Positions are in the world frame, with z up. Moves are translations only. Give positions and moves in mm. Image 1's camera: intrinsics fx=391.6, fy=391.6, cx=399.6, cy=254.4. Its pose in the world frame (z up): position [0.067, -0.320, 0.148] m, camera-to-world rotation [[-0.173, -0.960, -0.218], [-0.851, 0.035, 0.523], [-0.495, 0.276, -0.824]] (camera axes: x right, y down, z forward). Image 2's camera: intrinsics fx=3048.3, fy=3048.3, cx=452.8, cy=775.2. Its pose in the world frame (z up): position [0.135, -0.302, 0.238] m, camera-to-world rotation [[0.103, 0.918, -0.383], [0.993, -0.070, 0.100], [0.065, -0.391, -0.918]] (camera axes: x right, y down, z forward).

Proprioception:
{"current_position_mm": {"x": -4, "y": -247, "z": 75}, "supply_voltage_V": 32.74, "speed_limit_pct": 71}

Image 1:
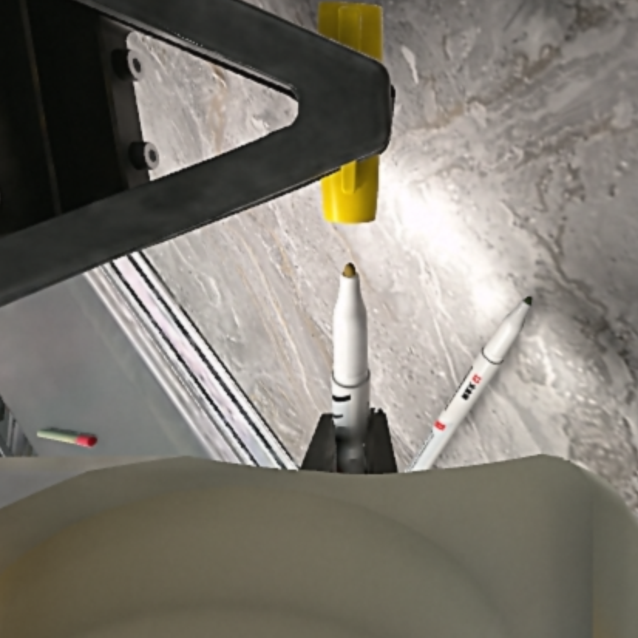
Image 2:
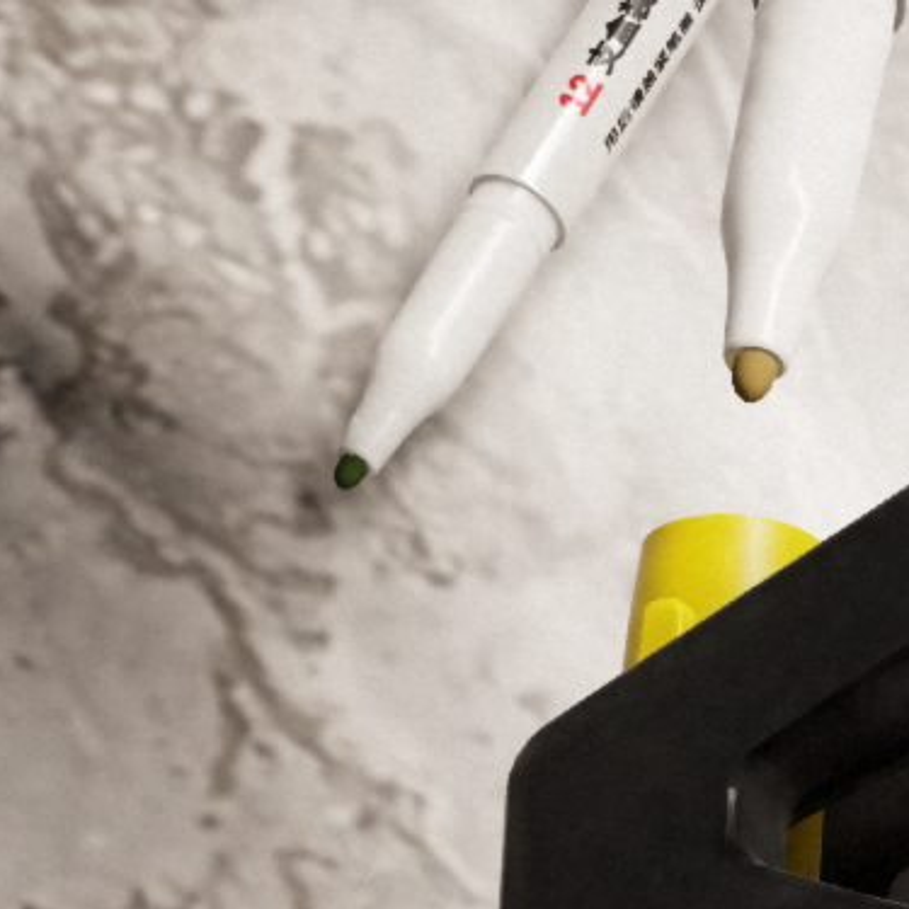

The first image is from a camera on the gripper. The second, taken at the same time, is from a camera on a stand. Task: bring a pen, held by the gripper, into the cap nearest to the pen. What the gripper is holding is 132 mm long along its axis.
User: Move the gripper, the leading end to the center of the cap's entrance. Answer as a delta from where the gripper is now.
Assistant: {"x": 10, "y": -2, "z": -1}
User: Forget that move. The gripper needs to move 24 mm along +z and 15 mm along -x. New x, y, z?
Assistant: {"x": -19, "y": -247, "z": 99}
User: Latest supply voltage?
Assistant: 32.74 V
